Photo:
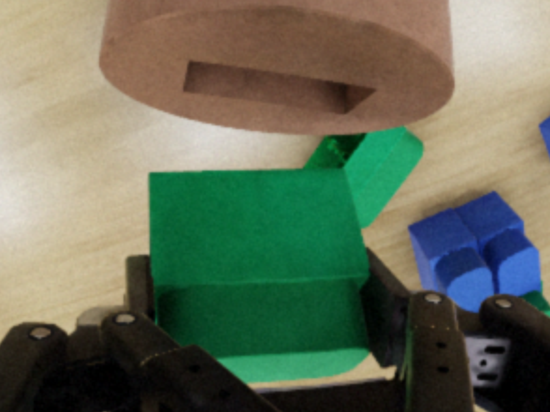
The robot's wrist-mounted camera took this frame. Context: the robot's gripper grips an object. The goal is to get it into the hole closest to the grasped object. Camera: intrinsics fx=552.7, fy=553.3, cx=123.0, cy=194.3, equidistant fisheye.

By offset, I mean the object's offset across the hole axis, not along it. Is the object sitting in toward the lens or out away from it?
in
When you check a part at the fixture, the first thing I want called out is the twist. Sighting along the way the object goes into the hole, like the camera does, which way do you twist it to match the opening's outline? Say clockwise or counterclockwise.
clockwise
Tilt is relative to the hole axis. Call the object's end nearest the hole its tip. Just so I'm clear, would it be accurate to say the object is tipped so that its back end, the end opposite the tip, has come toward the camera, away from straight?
Yes
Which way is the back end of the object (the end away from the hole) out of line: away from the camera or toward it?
Toward it
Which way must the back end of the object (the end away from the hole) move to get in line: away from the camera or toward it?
Away from the camera
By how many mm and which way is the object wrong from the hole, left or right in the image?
8 mm left
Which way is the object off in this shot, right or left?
It's off to the left.
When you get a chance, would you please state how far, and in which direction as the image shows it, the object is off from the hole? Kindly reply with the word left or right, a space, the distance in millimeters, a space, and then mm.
left 8 mm
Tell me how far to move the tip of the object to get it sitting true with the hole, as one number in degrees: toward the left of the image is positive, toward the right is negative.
-12°
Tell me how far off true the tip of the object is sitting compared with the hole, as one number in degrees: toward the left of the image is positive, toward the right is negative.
12°
